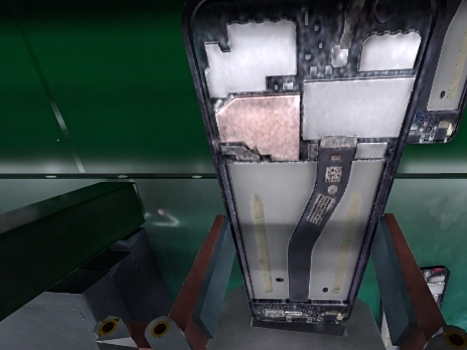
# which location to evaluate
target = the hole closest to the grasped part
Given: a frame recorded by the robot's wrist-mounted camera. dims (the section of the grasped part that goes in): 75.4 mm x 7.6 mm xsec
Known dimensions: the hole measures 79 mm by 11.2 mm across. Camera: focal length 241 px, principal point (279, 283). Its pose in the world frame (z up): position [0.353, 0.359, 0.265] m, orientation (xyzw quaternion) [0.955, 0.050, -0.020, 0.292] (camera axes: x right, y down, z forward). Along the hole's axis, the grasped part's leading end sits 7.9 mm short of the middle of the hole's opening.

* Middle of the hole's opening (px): (299, 326)
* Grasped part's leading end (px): (299, 319)
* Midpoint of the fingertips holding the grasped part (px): (302, 218)
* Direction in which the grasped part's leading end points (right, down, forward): [0.05, 0.65, 0.76]
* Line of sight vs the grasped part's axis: 32 deg
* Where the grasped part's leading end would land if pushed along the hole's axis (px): (298, 326)
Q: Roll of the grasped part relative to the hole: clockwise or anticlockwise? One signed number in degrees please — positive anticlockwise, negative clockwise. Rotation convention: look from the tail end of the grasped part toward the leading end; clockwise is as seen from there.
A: 1
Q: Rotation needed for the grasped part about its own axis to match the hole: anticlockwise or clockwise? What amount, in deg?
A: 1 deg clockwise
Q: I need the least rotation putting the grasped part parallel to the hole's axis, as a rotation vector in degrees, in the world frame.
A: [-16, 0, -6]
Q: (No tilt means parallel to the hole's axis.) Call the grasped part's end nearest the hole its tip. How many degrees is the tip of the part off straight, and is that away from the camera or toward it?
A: 16°, away from the camera
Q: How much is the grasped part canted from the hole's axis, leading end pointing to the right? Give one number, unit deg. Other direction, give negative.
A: 4
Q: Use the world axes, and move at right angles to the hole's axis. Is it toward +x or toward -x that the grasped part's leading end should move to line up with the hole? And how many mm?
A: 0.3 mm +x
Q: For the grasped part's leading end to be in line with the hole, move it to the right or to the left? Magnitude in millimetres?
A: 0.3 mm right
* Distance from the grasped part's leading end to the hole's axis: 0.4 mm
